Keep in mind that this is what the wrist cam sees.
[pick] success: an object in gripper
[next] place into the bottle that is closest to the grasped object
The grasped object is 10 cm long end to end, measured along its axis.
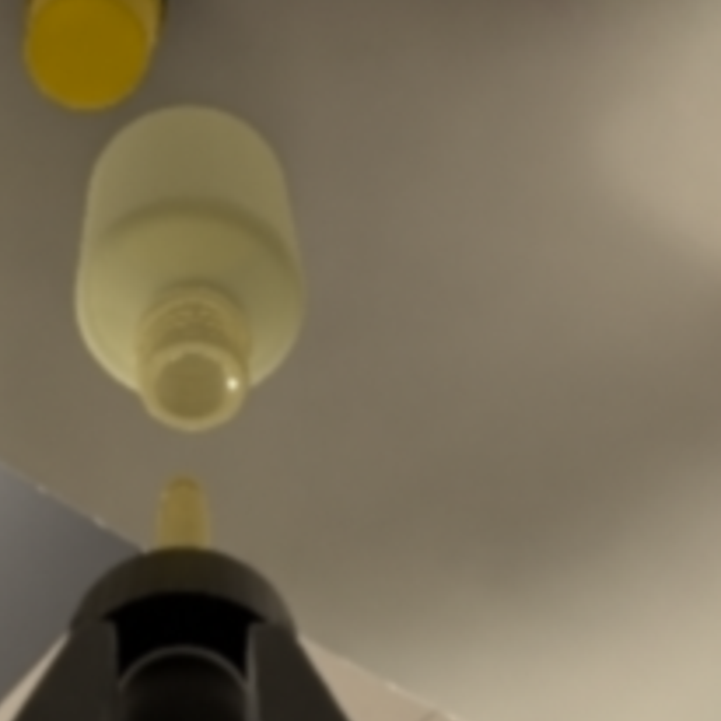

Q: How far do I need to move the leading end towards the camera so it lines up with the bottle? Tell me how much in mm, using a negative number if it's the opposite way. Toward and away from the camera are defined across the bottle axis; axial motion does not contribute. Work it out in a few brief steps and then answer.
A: Leading end at (183, 490), bottle at (193, 386)
Gap along the axis ≈ 19.5 mm
Pushed straight in, it lands at (182, 416)
Its miss has a component of 30.4 px away from the camera
Scale that way ≈ 5.39 px/mm
Offset = 30.4 / 5.39 = 5.6 mm
So: 5.6

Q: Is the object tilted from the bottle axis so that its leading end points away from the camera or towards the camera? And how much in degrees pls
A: Away, 21 degrees

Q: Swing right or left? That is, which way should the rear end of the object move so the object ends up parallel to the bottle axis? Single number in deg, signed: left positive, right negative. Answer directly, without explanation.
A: 0

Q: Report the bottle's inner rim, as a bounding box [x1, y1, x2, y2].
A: [157, 355, 229, 416]

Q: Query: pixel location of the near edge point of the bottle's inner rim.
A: (192, 354)

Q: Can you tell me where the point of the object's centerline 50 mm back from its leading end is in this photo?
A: (182, 613)

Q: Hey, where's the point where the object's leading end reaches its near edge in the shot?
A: (183, 471)

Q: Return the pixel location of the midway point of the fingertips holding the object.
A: (183, 676)

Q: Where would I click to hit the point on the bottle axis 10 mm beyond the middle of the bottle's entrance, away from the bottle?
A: (194, 421)

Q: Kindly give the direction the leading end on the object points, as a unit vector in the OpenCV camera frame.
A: [-0.03, -0.10, 1.00]

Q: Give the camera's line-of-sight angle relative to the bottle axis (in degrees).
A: 32 degrees
